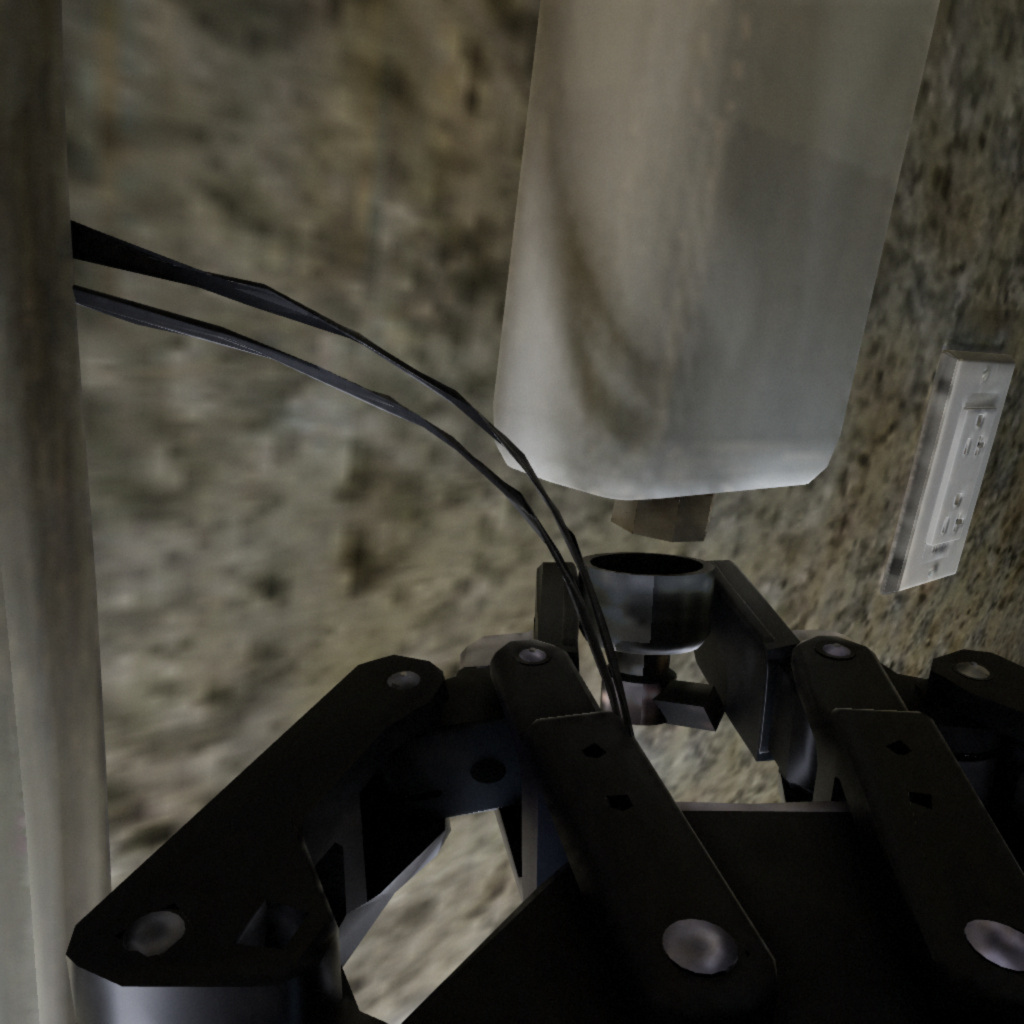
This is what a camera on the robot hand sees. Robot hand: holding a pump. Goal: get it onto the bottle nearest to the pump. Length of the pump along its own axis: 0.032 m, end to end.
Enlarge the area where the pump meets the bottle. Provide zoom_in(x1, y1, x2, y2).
zoom_in(480, 440, 790, 750)
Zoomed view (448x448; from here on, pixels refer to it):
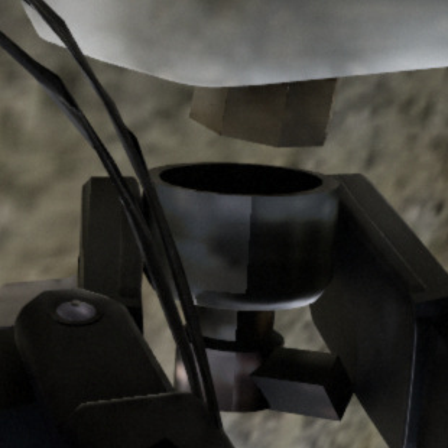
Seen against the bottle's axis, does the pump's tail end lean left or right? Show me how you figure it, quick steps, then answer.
Leading end at (240, 174)
30 mm back along its center line: (226, 390)
If it were straight, that would be at (202, 378)
The difference has a component of 25.2 px right
At about 7.44 px/mm, that's 25.2 / 7.44 = 3.4 mm
Its tail end leans asin(3.4 / 30) = 7° that way, so its leading end points left
Final answer: right
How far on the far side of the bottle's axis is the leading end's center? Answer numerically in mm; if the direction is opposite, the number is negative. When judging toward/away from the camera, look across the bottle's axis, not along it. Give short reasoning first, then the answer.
Leading end at (240, 174), bottle at (259, 125)
Gap along the axis ≈ 3.9 mm
Pushed straight on, it lands at (245, 146)
Its miss has a component of 22.9 px closer to the camera
Scale that way ≈ 1.97 px/mm
Offset = 22.9 / 1.97 = 11.6 mm
Final answer: -11.6
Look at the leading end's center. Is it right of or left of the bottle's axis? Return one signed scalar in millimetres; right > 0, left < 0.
-1.3
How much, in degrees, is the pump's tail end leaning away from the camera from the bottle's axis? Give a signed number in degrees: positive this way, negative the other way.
-5
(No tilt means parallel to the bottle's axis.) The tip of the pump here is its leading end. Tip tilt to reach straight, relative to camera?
5° toward the camera.
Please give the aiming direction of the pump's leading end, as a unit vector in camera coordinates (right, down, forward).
[0.04, -0.99, -0.16]
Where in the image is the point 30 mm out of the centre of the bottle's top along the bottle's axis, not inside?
(223, 320)
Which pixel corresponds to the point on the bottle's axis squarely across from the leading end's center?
(254, 151)
